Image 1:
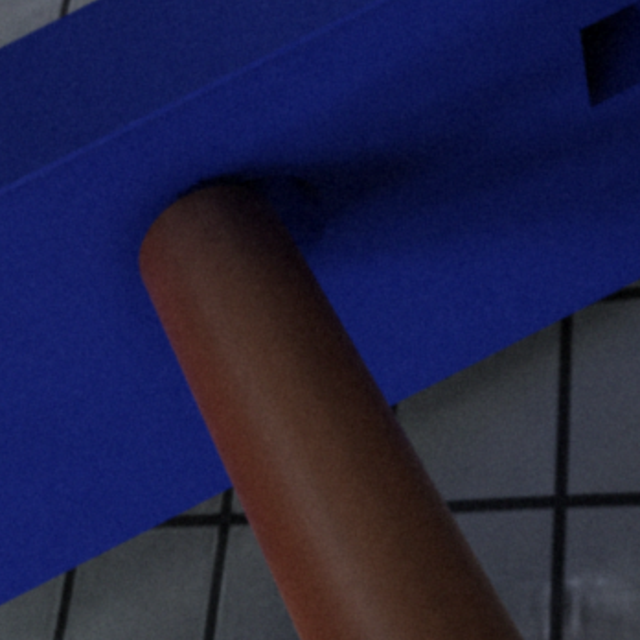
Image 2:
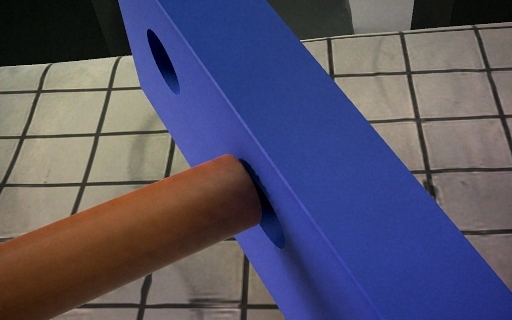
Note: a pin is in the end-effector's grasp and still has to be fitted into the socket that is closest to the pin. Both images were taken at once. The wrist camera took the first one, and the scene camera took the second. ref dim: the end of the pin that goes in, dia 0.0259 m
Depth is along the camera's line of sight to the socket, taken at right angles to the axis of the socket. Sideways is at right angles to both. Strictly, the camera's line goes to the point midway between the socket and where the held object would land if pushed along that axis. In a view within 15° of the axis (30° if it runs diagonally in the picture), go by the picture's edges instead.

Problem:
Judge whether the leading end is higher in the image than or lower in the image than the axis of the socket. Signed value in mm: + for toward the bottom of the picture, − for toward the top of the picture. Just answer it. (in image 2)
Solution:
-10
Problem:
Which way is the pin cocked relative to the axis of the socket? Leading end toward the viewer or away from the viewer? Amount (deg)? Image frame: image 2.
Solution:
5.3 degrees away
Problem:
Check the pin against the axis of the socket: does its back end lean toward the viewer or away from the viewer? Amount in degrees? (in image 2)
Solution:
5.3 degrees toward
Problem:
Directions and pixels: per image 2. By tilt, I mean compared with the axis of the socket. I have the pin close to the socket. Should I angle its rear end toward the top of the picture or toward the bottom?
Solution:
Bottom
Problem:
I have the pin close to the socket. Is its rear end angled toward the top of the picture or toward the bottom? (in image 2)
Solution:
Top
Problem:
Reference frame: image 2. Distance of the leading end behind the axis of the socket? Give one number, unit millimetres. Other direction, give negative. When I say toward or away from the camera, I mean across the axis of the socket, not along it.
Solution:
-4
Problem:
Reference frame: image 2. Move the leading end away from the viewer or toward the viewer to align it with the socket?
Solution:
Away
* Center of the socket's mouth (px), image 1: (253, 237)
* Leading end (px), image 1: (209, 244)
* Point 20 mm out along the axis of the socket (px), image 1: (299, 315)
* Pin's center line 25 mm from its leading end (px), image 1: (256, 337)
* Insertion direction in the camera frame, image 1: [-0.34, -0.64, 0.69]
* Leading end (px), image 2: (243, 188)
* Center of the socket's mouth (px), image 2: (263, 212)
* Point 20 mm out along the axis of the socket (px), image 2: (211, 239)
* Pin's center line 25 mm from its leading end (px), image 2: (175, 217)
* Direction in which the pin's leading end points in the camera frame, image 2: [0.87, -0.36, 0.35]
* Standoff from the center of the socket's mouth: 3 mm
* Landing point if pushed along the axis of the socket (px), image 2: (251, 184)
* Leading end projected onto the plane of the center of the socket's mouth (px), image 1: (202, 232)
